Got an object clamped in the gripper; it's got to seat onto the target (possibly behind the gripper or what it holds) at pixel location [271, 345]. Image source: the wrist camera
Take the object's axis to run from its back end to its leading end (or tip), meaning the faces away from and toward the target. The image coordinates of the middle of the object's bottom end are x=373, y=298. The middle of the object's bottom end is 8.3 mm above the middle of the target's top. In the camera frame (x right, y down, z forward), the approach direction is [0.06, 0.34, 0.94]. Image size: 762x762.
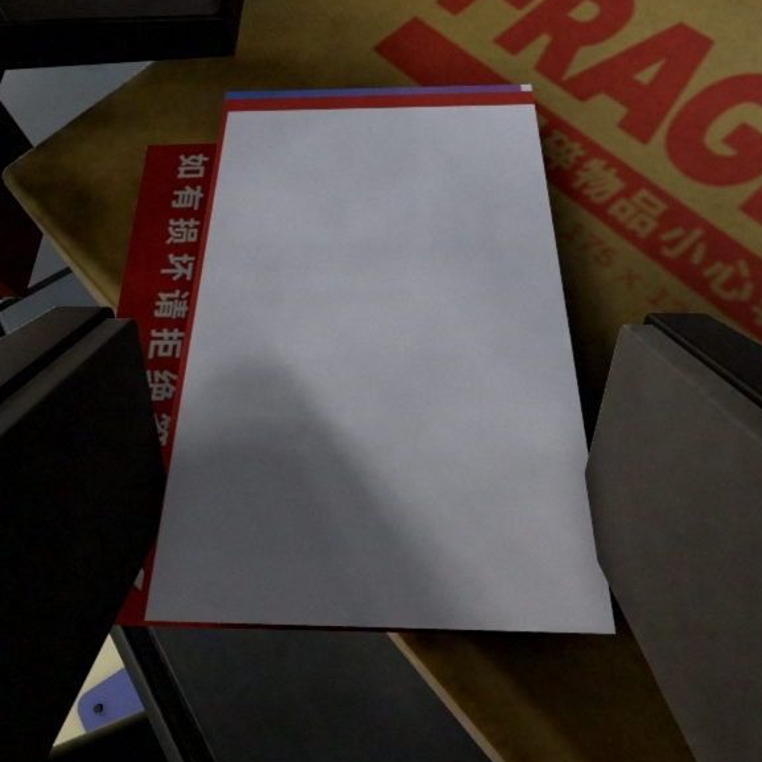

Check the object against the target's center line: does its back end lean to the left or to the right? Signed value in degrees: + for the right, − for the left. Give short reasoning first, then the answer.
Leading end at x=373, y=298
10 mm back along its center line: x=373, y=253
If it were straight, that would be at x=372, y=257
The difference has a component of 1.5 px to the right
At about 7.61 px/mm, that's 1.5 / 7.61 = 0.2 mm
Its back end leans asin(0.2 / 10) = 1° that way, so its leading end points to the left
So: 1
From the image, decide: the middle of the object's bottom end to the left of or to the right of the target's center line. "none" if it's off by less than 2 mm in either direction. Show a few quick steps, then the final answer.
Leading end at x=373, y=298, target at x=271, y=345
Gap along the axis ≈ 8.3 mm
Pushed straight on, it lands at x=374, y=325
Its miss has a component of 104.9 px to the right
Scale that way ≈ 6.18 px/mm
Offset = 104.9 / 6.18 = 17.0 mm
So: Right
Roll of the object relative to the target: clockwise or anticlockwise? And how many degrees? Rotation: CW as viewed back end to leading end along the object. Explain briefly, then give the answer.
Across its leading end, its midline runs from x=191, y=299 to x=563, y=297
Matched to the target, that would run from x=191, y=299 to x=563, y=296
So it's rolled about 0°
So: 0°
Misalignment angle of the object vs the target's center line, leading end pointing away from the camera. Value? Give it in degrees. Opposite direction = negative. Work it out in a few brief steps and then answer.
If it were straight, the object would be seen about 31° from end-on
It's seen about 35° from end-on
Its back end leans 35 - 31 = 4° further from the camera, so its leading end points nearer to the camera
So: -4
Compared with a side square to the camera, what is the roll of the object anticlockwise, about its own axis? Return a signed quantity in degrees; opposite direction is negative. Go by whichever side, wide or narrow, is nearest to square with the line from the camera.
-1
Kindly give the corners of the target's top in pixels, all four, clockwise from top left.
x=146, y=143, x=432, y=135, x=452, y=636, x=55, y=626
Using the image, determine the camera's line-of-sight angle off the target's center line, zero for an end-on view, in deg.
29
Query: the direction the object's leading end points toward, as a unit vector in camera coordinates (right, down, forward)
[0.05, 0.40, 0.91]
